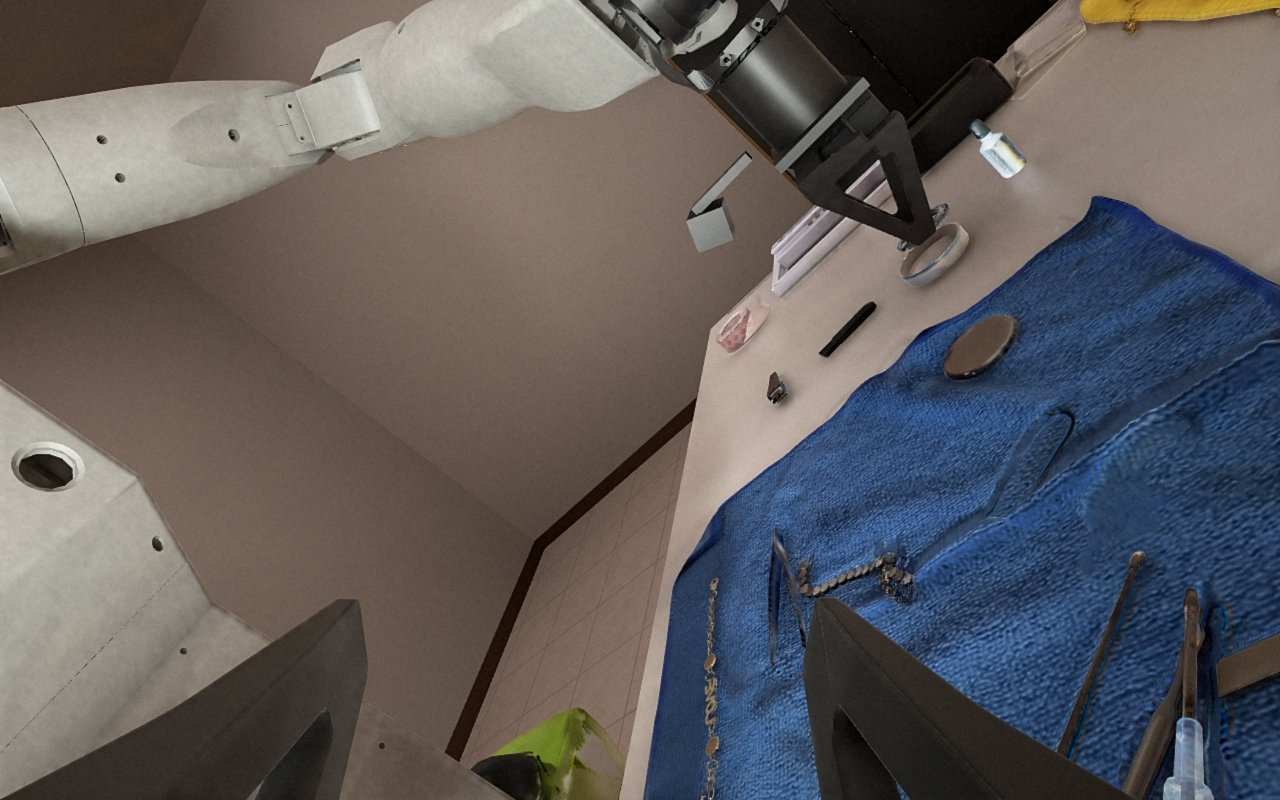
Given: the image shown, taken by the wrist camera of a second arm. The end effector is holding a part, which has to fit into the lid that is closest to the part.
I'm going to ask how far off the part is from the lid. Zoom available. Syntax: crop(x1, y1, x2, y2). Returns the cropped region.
crop(870, 160, 1030, 320)
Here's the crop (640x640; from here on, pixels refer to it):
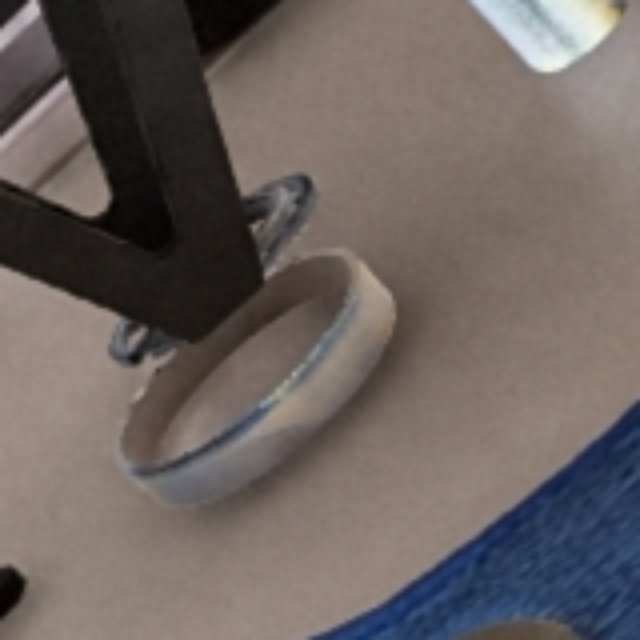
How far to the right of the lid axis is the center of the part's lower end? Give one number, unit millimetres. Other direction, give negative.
6.9
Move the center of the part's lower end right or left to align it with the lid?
left
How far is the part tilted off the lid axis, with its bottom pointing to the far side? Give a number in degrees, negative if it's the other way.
-3
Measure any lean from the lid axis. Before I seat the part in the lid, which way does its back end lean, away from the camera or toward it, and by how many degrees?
Away from the camera, by 3 degrees.
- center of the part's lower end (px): (217, 278)
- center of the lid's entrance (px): (232, 360)
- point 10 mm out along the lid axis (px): (191, 318)
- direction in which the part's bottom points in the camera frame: [0.75, 0.64, 0.17]
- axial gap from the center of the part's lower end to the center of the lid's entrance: 12.3 mm
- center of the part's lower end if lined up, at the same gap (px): (182, 309)
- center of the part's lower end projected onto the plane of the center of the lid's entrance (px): (268, 330)
